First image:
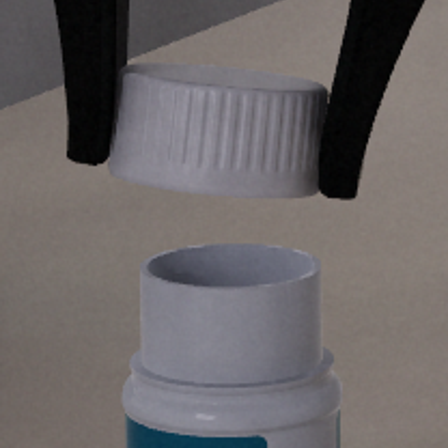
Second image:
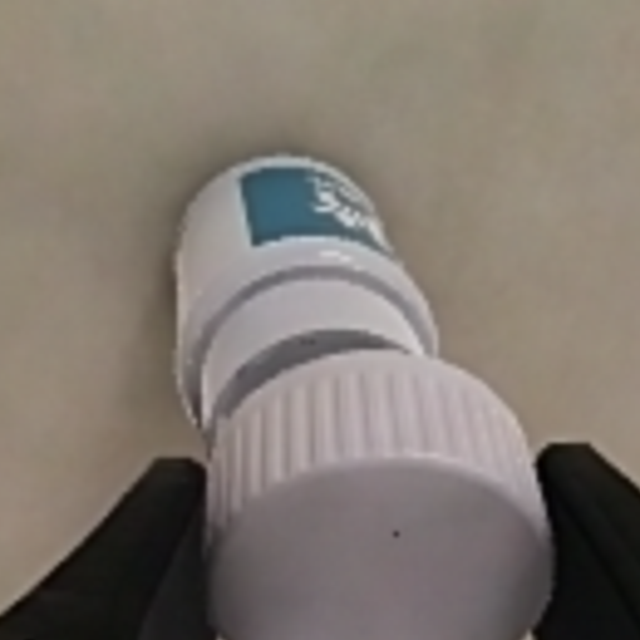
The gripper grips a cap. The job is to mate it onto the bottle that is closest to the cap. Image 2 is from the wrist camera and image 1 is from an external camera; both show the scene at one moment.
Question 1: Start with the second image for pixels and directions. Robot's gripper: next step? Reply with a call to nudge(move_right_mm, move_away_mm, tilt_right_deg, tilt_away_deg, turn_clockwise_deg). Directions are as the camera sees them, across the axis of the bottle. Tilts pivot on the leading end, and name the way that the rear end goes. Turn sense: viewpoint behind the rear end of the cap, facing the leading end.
nudge(-3.0, 2.5, 7, -5, 0)
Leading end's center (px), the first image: (214, 182)
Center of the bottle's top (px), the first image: (230, 265)
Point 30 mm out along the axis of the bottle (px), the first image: (228, 93)
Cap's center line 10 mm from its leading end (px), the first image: (219, 123)
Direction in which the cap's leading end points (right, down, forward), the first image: [-0.11, 0.99, 0.11]
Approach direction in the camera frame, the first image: [-0.01, 0.97, 0.23]
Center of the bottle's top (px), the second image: (330, 441)
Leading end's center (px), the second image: (369, 482)
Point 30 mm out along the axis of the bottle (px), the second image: (370, 585)
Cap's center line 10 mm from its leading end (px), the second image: (375, 542)
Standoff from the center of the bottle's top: 15 mm
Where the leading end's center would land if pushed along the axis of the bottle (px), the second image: (348, 418)
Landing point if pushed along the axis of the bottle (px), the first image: (215, 270)
